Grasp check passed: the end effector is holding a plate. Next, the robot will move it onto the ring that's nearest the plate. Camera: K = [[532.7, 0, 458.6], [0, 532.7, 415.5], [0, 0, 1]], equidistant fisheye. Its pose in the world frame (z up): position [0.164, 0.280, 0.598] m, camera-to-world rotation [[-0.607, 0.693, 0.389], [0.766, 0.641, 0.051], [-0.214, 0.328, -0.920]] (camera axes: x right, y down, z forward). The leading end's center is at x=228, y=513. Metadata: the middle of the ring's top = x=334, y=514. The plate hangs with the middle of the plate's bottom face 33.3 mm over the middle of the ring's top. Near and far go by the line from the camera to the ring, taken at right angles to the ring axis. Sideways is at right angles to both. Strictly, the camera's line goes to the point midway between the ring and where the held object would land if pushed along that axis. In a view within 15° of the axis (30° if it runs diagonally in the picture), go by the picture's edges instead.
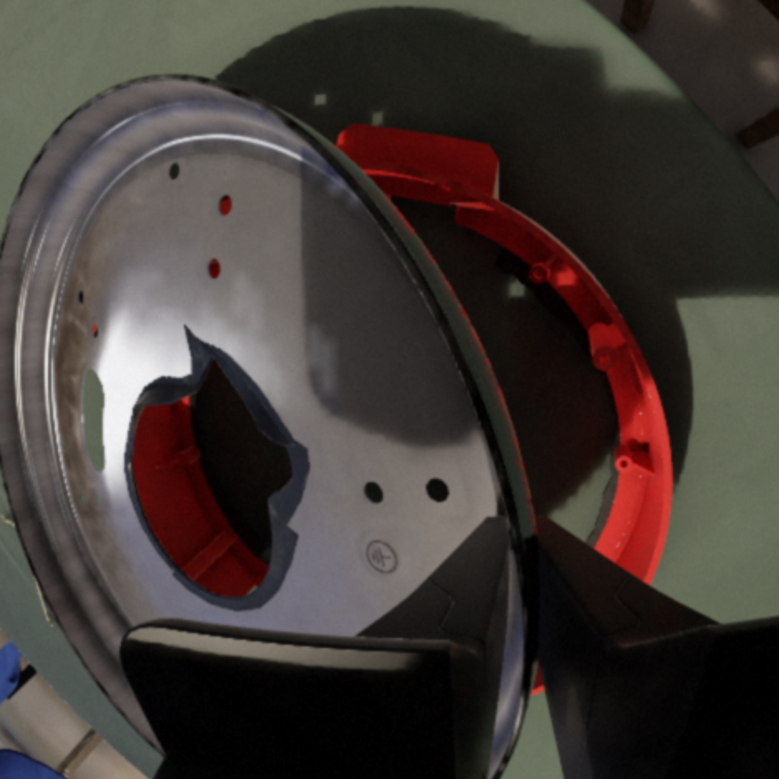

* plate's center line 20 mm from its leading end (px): x=180, y=537
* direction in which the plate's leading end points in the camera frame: [0.41, -0.22, 0.89]
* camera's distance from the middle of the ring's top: 19.3 cm
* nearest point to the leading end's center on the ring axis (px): x=291, y=565
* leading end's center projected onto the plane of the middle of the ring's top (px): x=280, y=469
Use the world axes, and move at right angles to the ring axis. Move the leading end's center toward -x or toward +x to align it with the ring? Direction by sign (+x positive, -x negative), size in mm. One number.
-0.6
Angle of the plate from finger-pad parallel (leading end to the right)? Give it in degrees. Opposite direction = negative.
22.1
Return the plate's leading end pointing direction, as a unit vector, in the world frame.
[-0.05, 0.22, -0.97]
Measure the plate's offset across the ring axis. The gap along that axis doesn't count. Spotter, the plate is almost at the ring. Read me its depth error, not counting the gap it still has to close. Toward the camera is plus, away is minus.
-3.7 mm
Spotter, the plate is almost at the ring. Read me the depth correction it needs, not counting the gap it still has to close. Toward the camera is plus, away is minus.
+3.7 mm
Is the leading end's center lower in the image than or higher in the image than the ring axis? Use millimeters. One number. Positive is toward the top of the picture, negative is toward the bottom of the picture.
25.1
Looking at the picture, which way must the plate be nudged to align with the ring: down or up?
Down
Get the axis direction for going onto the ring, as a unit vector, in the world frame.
[0.00, 0.00, -1.00]
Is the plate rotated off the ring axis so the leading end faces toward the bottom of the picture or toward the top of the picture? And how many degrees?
down, 12.1°
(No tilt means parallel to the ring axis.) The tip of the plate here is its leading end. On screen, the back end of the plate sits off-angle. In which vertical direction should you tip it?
Down
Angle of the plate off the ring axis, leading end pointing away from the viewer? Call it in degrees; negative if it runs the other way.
-4.6
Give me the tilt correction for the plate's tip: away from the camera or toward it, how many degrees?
Away from the camera, 4.6°
